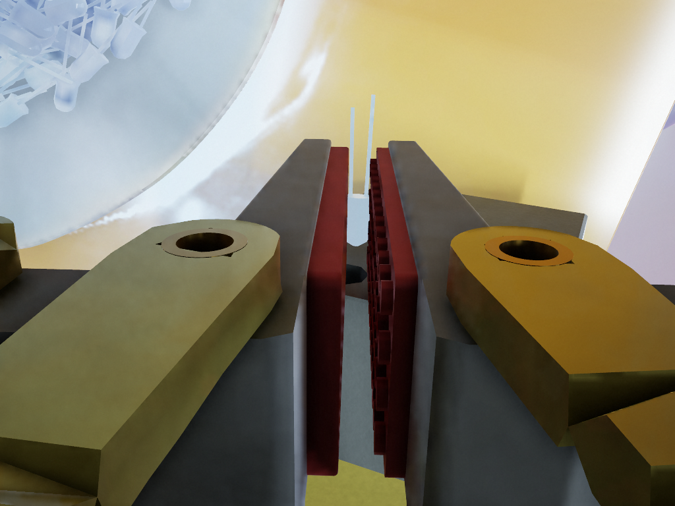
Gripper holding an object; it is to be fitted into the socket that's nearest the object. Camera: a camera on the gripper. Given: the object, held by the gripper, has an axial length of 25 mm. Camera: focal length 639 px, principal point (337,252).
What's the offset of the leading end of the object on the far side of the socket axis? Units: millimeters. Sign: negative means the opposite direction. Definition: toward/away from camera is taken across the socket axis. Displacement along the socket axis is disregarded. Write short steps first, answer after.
Leading end at (355,245), socket at (343,273)
Gap along the axis ≈ 8.4 mm
Pushed straight in, it lands at (353,289)
Its miss has a component of 15.3 px to the near side
Scale that way ≈ 2.4 px/mm
Offset = 15.3 / 2.4 = 6.4 mm
Answer: -6.4

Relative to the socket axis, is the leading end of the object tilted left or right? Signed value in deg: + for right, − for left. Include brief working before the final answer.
Leading end at (355,245)
20 mm back along its center line: (362,126)
If it were straight, that would be at (361,129)
The difference has a component of 1.1 px right
At about 6.18 px/mm, that's 1.1 / 6.18 = 0.2 mm
Its rear end leans asin(0.2 / 20) = 1° that way, so its leading end points left
Answer: -1

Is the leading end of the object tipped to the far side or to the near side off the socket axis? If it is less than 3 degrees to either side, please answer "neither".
near side
